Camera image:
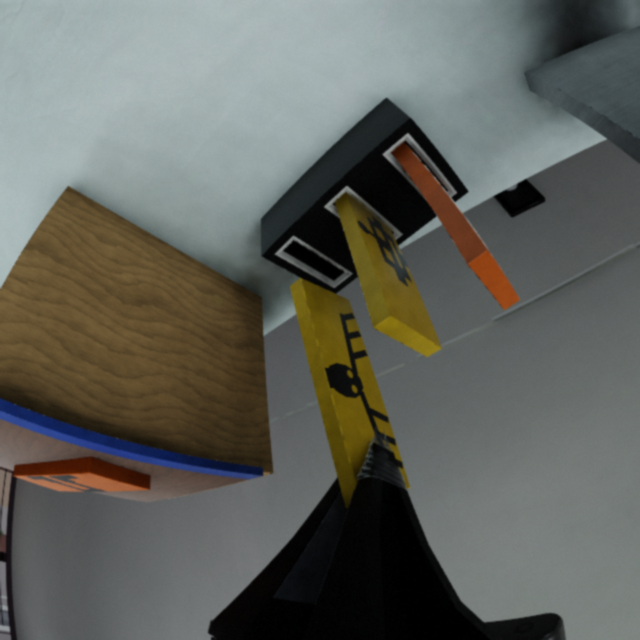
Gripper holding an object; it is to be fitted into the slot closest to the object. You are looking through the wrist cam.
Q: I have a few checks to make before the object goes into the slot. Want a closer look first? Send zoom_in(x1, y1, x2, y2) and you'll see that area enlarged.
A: zoom_in(190, 140, 480, 430)
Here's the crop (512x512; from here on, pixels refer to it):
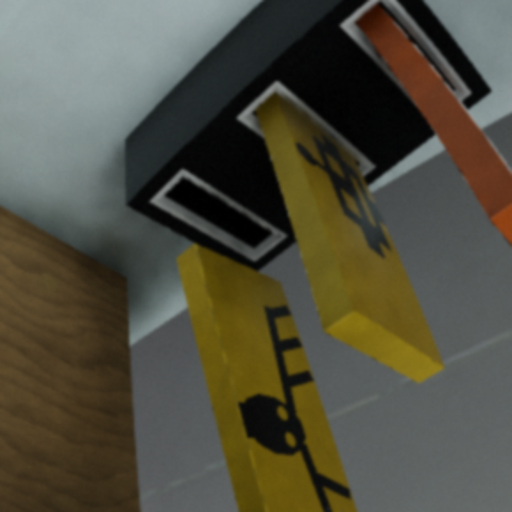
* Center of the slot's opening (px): [221, 219]
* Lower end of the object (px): [231, 270]
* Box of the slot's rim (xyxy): [158, 175, 279, 256]
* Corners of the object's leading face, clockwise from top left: [175, 257], [194, 241], [281, 281], [262, 294]
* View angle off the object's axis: 56°
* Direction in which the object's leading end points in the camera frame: [-0.24, -0.83, 0.50]
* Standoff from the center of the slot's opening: 19.7 mm
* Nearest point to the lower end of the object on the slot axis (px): [231, 270]
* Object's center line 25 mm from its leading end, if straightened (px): [246, 348]
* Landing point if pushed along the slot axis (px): [221, 219]
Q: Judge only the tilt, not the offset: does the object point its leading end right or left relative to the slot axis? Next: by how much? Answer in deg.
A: 5° left
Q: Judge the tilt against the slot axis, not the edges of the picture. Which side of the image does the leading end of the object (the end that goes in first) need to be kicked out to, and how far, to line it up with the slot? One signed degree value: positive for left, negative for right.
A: -5°
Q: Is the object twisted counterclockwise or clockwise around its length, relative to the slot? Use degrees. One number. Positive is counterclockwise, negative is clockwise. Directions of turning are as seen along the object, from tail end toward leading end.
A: -1
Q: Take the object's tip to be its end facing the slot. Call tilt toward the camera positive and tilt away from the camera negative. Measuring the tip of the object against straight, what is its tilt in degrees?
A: +7°
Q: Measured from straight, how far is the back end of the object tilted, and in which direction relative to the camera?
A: 7°, away from the camera
